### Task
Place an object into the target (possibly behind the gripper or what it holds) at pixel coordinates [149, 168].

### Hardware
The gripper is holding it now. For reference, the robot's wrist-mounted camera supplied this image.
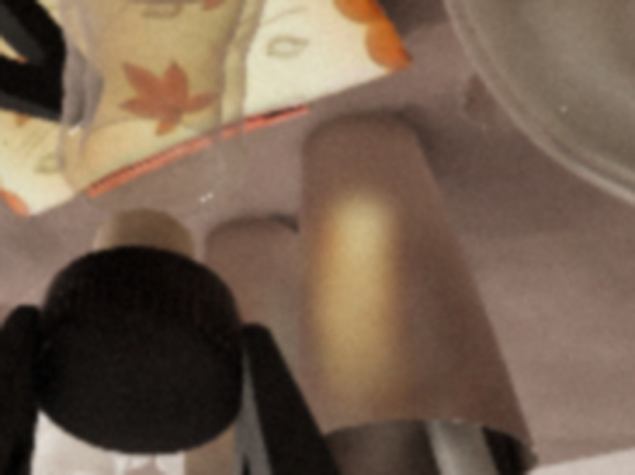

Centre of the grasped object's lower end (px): (144, 242)
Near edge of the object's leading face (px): (147, 205)
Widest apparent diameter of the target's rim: 146 px
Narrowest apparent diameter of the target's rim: 89 px
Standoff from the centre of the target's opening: 9 mm
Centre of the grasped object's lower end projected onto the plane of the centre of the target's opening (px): (147, 194)
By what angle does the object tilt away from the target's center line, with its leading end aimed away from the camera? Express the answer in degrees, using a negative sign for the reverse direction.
14
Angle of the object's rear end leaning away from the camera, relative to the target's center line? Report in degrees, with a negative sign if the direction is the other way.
-14
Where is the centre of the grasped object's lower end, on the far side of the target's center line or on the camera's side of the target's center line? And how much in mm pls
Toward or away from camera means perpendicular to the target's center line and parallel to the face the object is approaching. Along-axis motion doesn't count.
7 mm to the far side
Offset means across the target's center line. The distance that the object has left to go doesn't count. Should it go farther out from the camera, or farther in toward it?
Farther in toward the camera, 7 mm.
